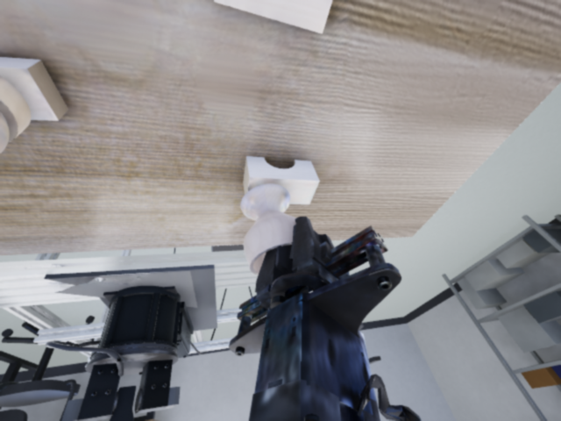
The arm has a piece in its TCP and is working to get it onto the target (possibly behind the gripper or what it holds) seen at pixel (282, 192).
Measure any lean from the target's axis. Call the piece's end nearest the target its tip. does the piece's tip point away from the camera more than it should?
no
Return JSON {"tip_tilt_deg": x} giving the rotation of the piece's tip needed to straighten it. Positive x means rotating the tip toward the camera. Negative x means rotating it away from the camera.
{"tip_tilt_deg": -3}
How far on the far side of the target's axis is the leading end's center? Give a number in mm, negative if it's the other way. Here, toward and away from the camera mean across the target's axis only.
2
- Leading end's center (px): (265, 201)
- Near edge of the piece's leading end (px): (260, 183)
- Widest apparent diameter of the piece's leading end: 50 px
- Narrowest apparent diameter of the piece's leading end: 33 px
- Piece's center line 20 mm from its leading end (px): (270, 219)
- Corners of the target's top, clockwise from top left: (249, 176), (320, 180), (309, 205), (245, 203)
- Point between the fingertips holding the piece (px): (300, 234)
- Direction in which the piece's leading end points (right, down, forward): [-0.25, -0.75, 0.61]
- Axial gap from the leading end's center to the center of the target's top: 4 mm
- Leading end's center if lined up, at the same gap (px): (283, 195)
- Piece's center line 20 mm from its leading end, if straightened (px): (268, 218)
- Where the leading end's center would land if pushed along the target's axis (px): (264, 198)
